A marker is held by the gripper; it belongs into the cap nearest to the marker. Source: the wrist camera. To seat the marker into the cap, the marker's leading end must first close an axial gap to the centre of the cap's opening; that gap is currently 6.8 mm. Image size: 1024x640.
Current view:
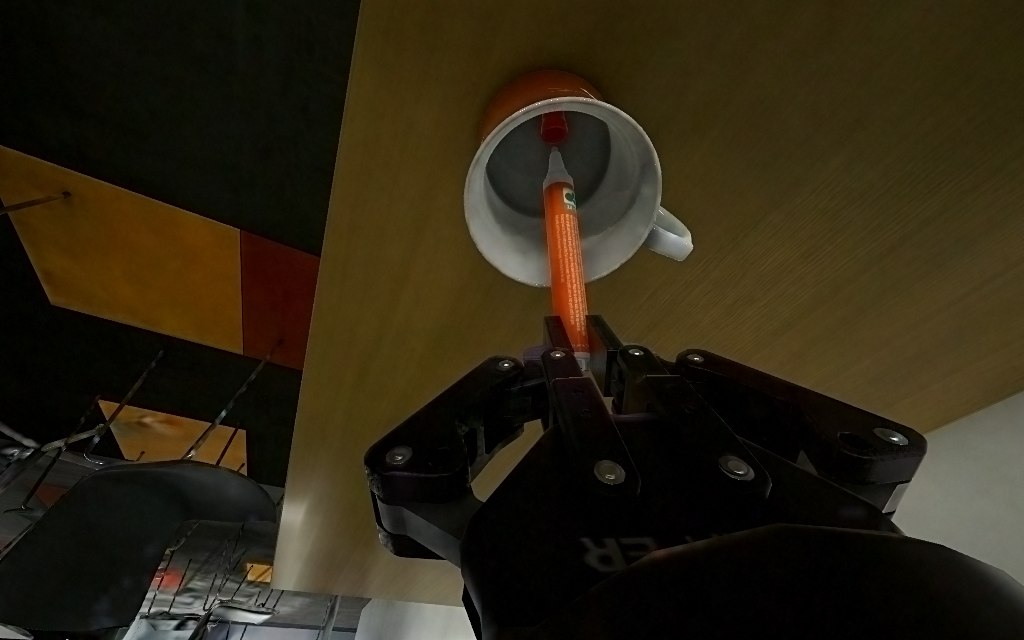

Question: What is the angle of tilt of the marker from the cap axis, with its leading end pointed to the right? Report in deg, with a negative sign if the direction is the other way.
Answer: -2

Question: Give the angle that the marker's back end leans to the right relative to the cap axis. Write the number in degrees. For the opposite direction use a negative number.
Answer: 2

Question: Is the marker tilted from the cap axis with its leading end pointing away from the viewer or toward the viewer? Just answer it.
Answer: Away

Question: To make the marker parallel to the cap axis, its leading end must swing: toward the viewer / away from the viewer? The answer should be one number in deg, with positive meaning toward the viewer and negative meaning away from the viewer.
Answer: 10

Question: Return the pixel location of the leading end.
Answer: (554,148)

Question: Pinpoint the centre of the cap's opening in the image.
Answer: (554,135)

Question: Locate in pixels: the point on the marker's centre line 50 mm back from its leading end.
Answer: (561,222)

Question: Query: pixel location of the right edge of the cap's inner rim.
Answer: (565,133)

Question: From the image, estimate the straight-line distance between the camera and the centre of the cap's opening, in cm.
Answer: 23.1 cm

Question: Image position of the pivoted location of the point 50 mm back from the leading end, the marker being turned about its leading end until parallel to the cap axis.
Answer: (559,230)

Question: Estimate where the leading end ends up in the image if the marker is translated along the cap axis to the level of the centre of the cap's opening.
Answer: (553,137)
